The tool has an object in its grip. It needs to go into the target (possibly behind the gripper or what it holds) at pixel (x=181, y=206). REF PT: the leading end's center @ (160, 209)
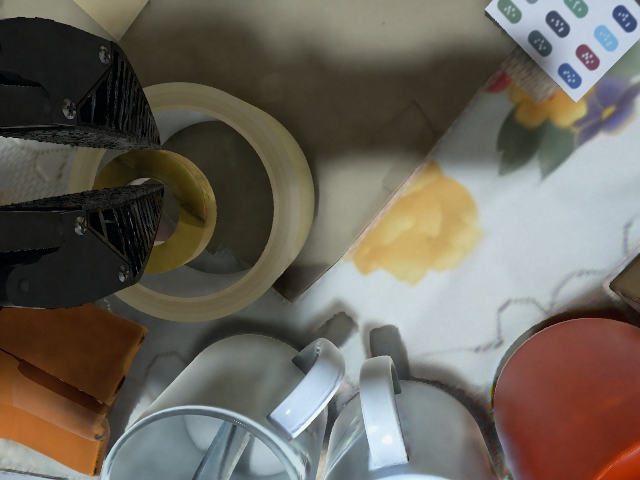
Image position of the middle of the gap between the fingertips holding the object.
(150, 167)

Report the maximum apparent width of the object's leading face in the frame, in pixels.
119

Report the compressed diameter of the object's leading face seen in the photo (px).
109

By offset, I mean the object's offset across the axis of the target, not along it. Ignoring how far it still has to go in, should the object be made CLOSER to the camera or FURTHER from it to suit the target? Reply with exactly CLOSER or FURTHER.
CLOSER

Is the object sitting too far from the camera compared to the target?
Yes

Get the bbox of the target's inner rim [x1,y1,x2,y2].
[92, 109, 273, 297]

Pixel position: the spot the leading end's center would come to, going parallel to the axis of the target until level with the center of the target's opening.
(165, 208)

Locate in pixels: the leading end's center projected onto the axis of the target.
(177, 207)

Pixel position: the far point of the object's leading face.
(108, 220)

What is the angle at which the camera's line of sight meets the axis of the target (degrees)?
22

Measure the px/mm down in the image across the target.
2.5

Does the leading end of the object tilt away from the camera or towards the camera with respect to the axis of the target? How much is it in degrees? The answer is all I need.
3 deg towards

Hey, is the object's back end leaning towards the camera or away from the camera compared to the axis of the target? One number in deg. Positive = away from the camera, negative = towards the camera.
3
